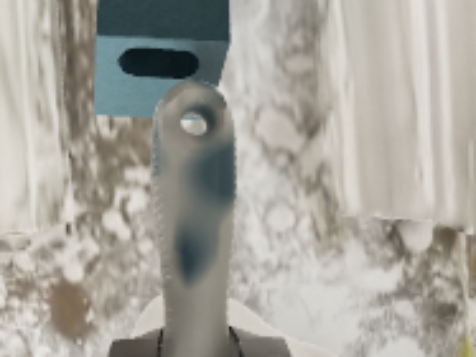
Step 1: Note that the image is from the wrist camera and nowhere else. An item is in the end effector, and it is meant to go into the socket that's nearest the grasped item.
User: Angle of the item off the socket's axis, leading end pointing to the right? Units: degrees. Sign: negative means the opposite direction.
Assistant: -1
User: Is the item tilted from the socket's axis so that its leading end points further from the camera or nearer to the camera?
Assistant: Nearer
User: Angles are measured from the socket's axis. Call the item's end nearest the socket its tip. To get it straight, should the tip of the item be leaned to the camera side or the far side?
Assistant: Lean it 8° to the far side.
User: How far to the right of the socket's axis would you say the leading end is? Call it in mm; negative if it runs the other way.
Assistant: 11.0
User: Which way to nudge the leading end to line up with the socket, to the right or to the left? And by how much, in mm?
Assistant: Left, 11.0 mm
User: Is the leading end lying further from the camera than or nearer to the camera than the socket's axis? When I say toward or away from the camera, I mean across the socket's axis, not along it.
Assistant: Nearer
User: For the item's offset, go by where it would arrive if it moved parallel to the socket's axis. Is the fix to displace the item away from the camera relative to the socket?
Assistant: Yes
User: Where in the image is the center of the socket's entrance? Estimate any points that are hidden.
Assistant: (158, 63)
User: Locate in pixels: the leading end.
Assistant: (193, 83)
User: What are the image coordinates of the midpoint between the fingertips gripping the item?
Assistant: (196, 336)
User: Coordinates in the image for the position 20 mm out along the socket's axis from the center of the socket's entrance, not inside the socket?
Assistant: (157, 117)
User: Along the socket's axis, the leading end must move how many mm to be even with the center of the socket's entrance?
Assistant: 9.4 mm
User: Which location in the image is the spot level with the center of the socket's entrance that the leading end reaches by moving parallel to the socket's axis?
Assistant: (193, 58)
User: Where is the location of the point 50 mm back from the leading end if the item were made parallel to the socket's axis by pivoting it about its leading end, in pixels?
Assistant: (194, 232)
